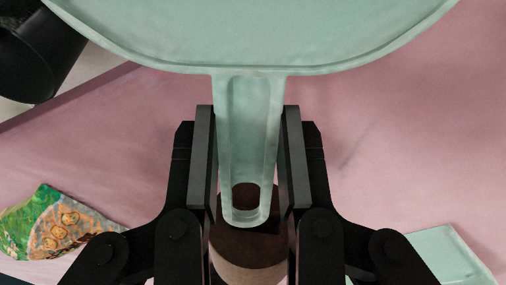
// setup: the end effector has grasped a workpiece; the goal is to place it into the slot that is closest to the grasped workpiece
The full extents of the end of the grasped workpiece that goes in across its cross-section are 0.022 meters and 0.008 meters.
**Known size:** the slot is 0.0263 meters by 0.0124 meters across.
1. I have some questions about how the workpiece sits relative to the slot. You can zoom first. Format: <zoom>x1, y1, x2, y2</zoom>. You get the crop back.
<zoom>150, 45, 390, 285</zoom>
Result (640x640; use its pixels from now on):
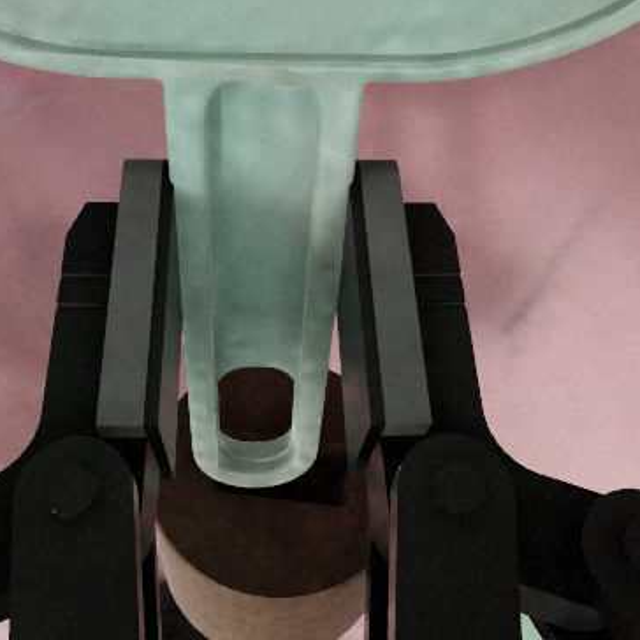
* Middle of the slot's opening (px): (278, 466)
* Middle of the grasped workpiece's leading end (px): (254, 472)
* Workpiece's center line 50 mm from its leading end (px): (259, 255)
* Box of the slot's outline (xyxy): [201, 427, 351, 508]
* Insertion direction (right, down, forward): [-0.03, 0.64, 0.76]
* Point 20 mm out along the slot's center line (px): (281, 411)
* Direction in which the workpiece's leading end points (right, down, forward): [-0.03, 0.77, 0.63]
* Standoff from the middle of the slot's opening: 2 mm
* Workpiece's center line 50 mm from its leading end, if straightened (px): (258, 304)
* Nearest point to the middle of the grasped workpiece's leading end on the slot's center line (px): (278, 462)
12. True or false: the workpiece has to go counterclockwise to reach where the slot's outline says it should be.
False.
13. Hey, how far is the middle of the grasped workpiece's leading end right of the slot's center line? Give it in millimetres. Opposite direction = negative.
-4
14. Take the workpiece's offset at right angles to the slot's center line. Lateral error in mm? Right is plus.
-4 mm
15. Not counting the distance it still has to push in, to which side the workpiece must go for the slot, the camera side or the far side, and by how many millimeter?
To the far side, 2 mm.
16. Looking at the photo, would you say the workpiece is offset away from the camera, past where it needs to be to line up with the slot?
No
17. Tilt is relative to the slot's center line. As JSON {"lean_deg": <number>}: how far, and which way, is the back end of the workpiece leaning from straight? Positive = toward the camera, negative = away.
{"lean_deg": -11}
